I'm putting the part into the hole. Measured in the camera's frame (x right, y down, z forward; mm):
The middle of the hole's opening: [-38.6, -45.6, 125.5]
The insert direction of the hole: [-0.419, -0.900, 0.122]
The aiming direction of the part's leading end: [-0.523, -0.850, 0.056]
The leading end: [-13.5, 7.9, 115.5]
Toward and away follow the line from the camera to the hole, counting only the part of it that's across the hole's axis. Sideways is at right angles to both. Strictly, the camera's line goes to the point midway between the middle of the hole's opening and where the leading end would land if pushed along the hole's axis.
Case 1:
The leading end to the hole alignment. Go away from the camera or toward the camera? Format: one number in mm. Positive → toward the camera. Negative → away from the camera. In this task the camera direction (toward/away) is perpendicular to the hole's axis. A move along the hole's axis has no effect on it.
-2.7
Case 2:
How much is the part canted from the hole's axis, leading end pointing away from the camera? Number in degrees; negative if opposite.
-3
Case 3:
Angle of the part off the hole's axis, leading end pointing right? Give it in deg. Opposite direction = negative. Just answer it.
-7
